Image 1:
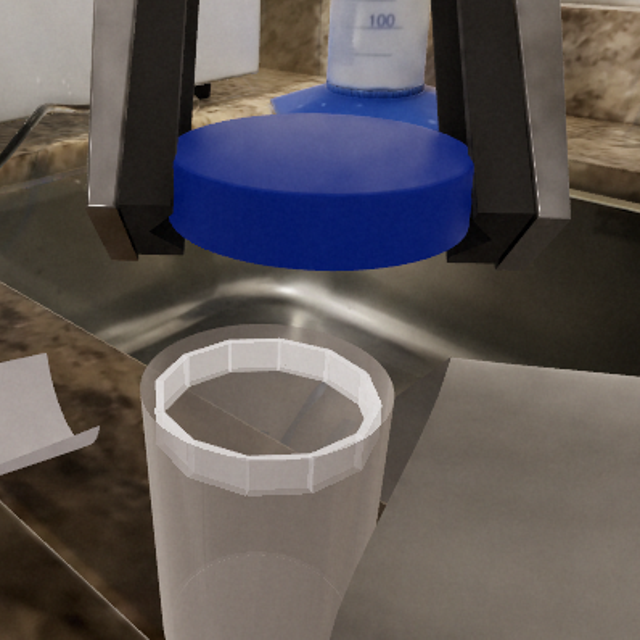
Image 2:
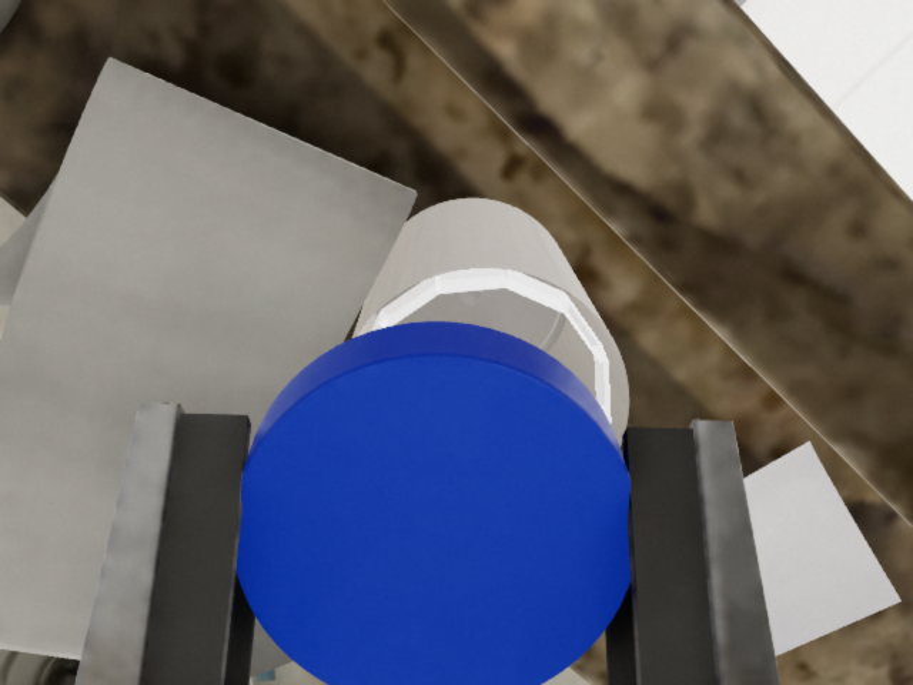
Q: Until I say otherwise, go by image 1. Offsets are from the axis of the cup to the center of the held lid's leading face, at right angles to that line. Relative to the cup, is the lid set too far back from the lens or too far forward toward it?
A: Too far forward toward the lens, 2.0 mm.
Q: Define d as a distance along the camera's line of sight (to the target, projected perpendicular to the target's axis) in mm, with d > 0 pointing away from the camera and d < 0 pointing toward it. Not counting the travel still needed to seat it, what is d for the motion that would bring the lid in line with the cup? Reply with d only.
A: 2.0
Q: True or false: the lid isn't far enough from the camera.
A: True
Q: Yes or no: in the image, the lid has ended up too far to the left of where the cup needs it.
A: No
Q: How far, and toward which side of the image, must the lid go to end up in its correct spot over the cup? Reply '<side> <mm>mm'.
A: left 7.2mm
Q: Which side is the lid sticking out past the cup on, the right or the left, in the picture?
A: right
